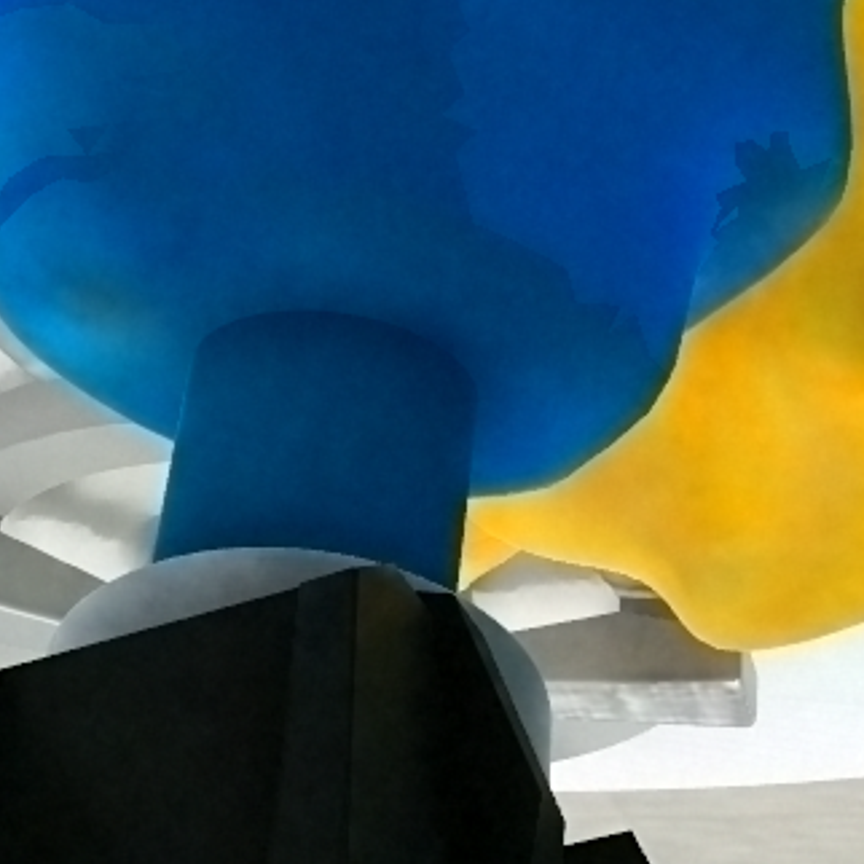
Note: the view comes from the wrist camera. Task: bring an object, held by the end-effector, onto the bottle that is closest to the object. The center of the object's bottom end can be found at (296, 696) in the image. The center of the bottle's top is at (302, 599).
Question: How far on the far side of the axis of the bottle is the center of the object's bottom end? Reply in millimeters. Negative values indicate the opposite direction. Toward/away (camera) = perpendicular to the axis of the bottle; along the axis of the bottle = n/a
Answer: 0.0
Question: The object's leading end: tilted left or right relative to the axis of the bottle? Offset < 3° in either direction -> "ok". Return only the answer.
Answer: ok
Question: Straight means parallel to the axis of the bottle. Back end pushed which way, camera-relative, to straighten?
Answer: Away from the camera.
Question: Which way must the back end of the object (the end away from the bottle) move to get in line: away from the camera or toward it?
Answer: Away from the camera
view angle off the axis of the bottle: 66°
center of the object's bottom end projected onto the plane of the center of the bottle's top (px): (310, 600)
